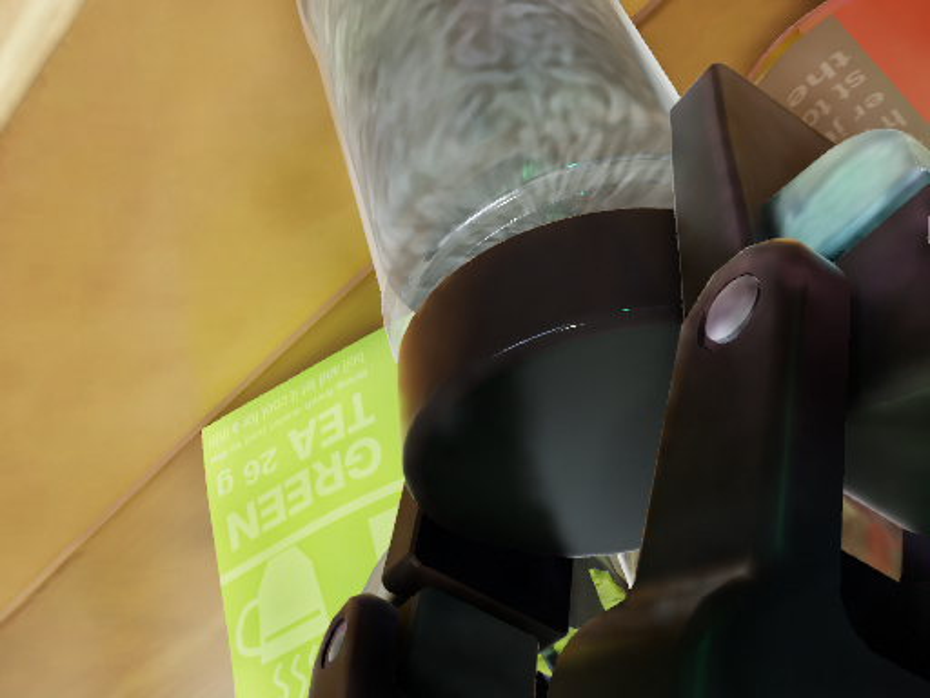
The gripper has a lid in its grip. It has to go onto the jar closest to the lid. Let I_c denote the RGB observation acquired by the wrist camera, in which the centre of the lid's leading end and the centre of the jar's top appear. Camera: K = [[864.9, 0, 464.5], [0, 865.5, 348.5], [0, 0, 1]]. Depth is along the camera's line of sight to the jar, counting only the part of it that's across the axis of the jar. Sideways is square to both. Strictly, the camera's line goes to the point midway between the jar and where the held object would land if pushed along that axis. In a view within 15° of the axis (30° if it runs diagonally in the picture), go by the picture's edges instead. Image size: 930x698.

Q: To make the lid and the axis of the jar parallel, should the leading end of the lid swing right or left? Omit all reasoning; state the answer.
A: left
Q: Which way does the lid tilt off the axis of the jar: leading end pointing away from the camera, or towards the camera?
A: away
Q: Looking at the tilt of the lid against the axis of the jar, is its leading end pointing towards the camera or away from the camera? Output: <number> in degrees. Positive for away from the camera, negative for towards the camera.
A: 8
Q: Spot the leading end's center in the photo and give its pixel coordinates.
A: (599, 360)
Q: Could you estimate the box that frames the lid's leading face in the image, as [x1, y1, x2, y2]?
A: [396, 205, 805, 469]
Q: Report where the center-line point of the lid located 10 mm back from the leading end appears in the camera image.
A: (617, 436)
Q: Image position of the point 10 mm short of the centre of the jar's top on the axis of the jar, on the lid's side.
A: (613, 383)
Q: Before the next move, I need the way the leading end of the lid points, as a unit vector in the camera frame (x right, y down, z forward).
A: [-0.08, -0.77, 0.63]
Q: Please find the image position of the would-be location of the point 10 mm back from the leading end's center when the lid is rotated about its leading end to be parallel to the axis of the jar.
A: (633, 437)
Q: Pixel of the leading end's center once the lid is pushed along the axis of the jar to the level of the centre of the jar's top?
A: (579, 314)
